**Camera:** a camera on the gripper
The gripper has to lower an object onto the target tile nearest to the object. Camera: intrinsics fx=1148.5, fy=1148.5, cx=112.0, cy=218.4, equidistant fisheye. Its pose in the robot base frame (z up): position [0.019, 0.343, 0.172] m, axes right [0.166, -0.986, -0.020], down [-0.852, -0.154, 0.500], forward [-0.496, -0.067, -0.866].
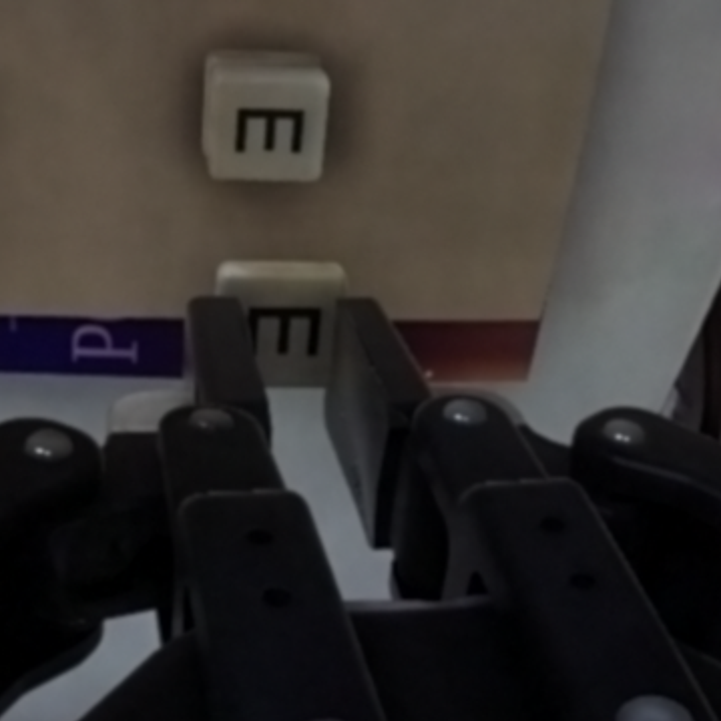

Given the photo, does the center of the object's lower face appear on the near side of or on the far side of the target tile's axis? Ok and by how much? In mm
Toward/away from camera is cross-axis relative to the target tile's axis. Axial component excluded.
18.4 mm to the far side
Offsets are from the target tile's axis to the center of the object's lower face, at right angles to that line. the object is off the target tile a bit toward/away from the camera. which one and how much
away, 18.4 mm
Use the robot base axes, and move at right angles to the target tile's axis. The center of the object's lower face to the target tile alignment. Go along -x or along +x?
+x
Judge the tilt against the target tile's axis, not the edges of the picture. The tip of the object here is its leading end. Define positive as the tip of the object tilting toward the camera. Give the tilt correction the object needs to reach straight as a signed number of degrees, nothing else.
11.7
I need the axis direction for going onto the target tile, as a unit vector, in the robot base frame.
[0.00, 0.00, -1.00]
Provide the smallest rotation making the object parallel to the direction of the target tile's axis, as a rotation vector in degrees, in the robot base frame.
[1, -13, 0]
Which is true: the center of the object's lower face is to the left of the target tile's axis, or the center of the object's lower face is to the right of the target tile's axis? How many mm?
4.8 mm left
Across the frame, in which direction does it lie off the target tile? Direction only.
left
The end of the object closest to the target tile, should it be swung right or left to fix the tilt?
It should be swung right.
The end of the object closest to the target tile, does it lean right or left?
It leans left.
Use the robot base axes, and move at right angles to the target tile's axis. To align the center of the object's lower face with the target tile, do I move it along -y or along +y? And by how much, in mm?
2.9 mm +y
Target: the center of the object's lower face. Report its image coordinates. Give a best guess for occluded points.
[276, 319]
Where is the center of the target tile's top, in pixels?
[269, 131]
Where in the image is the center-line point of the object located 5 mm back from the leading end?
[280, 332]
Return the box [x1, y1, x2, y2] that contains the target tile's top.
[208, 75, 331, 183]
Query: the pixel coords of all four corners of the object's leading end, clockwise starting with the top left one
[217, 259], [342, 261], [331, 376], [210, 376]
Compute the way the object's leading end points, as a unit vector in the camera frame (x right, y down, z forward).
[-0.01, -0.30, 0.95]
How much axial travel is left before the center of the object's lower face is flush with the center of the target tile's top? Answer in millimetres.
27.2 mm
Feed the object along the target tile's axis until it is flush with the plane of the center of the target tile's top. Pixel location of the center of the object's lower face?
[260, 229]
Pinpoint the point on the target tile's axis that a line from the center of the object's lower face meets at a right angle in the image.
[287, 212]
